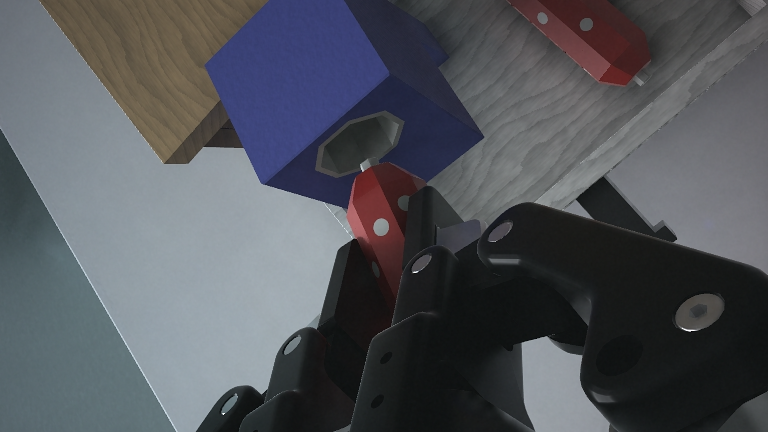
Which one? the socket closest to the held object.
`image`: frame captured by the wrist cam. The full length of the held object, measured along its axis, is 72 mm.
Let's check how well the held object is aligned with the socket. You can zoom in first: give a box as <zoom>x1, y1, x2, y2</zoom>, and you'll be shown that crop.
<zoom>280, 60, 490, 270</zoom>
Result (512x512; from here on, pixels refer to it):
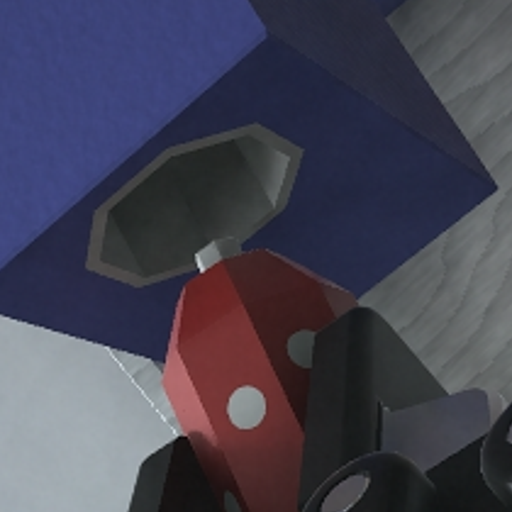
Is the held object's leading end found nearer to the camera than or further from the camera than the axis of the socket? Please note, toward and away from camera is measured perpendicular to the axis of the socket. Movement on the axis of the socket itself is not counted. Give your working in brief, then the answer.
Leading end at (215, 249), socket at (194, 209)
Gap along the axis ≈ 4.2 mm
Pushed straight in, it lands at (199, 220)
Its miss has a component of 12.3 px further from the camera
Scale that way ≈ 4.31 px/mm
Offset = 12.3 / 4.31 = 2.9 mm
Answer: further
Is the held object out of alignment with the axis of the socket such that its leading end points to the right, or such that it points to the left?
right
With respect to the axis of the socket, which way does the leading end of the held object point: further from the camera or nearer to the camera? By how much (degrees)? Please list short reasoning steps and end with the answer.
Leading end at (215, 249)
20 mm back along its center line: (286, 400)
If it were straight, that would be at (295, 388)
The difference has a component of 6.5 px further from the camera
At about 3.47 px/mm, that's 6.5 / 3.47 = 1.9 mm
Its back end leans asin(1.9 / 20) = 5° that way, so its leading end points nearer to the camera
Answer: nearer, 5°
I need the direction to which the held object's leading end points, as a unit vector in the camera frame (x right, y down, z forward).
[-0.40, -0.86, 0.31]
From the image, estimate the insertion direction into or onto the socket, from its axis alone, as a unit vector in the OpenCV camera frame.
[-0.45, -0.80, 0.40]
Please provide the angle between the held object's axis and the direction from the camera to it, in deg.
67°
